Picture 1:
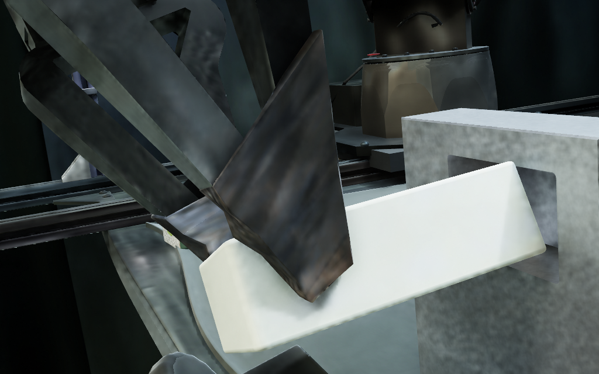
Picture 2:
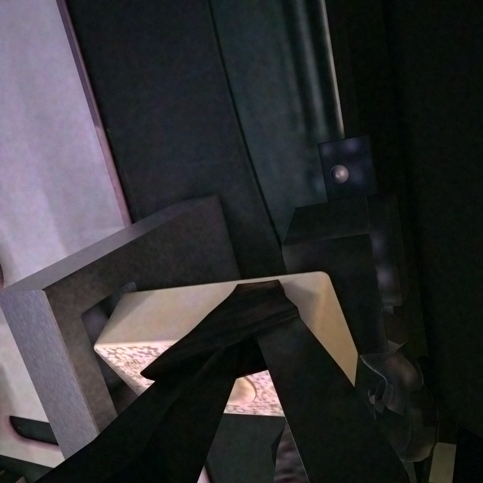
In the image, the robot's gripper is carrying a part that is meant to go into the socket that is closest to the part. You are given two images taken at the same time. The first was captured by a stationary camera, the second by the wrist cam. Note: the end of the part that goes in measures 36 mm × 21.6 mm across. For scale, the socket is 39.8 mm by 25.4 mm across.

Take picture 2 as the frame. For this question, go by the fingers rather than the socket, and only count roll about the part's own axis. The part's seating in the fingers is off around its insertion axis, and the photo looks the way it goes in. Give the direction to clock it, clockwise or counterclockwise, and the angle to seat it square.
clockwise, 8°
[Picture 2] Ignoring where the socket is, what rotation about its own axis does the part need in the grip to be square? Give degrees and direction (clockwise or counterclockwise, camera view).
8° clockwise
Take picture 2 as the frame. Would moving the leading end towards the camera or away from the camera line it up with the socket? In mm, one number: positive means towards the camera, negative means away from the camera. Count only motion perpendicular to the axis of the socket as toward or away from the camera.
2
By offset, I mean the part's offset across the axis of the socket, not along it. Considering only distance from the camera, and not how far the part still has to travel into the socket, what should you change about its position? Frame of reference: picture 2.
Move it closer to the camera
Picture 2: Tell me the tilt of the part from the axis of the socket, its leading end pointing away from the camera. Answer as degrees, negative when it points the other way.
-2
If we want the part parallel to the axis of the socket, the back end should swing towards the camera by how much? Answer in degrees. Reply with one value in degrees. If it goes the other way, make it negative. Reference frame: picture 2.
2
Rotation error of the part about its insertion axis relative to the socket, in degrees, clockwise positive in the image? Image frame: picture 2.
-23
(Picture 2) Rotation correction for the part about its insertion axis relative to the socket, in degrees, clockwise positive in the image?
+23
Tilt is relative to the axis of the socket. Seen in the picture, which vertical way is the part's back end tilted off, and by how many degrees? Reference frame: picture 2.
Up, 3°
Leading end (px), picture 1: (489, 219)
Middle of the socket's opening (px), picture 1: (498, 213)
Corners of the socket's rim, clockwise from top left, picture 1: (447, 154), (556, 173), (559, 285), (452, 245)
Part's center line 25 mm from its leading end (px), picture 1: (404, 246)
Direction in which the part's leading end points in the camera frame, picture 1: [0.90, -0.23, 0.38]
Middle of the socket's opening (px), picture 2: (127, 350)
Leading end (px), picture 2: (135, 352)
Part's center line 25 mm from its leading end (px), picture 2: (198, 349)
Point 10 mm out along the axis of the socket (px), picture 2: (151, 351)
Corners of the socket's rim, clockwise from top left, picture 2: (79, 314), (133, 279), (167, 380), (121, 426)
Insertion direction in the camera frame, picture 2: [-0.86, 0.09, 0.50]
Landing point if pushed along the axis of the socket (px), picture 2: (132, 351)
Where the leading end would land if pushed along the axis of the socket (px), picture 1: (494, 218)
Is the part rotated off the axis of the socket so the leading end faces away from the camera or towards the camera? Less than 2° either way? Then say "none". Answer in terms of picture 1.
none
